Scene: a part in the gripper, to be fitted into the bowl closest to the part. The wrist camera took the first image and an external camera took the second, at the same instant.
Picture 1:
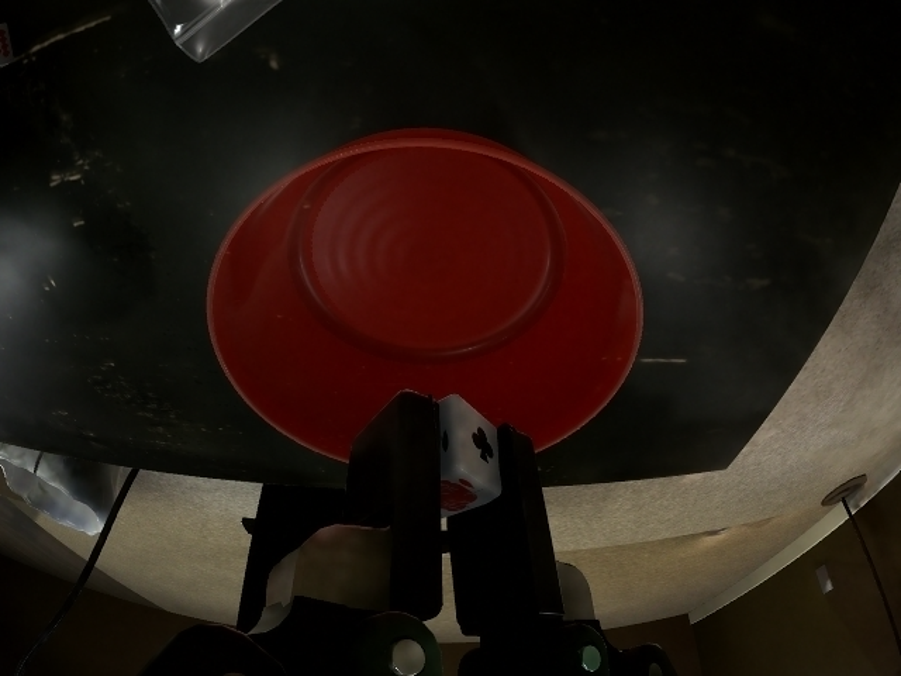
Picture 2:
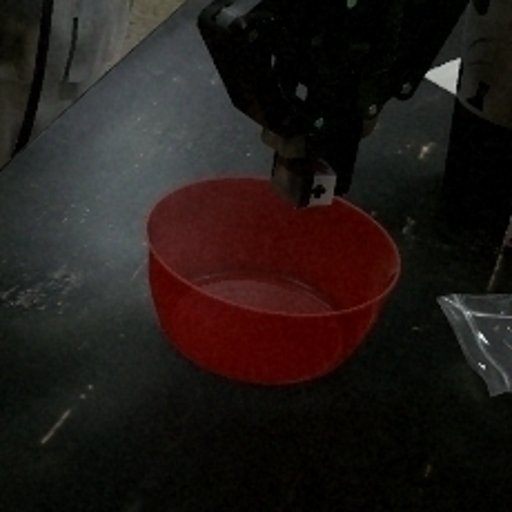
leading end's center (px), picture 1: (446, 425)
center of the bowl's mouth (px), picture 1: (422, 361)
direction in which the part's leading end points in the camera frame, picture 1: [-0.03, -0.68, 0.73]
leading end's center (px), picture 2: (308, 197)
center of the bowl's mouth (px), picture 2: (273, 240)
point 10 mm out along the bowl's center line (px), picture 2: (277, 221)
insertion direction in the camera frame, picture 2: [-0.17, 0.87, 0.46]
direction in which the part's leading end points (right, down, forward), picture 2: [-0.17, 0.87, 0.47]
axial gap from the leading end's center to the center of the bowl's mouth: 30.3 mm
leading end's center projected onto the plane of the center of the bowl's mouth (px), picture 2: (296, 254)
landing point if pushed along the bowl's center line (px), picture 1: (444, 324)

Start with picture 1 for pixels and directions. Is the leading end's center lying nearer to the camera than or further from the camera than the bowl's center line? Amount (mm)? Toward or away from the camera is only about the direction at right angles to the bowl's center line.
13.1 mm nearer

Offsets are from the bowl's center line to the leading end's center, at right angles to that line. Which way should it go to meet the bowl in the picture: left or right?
Left

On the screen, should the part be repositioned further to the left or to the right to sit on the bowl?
It should be repositioned further to the left.

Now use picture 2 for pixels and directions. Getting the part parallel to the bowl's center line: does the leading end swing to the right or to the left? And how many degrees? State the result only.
0°

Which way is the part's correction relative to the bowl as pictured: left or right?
Left

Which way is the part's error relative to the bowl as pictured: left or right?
Right

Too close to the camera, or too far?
Too close.

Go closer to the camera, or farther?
Farther.
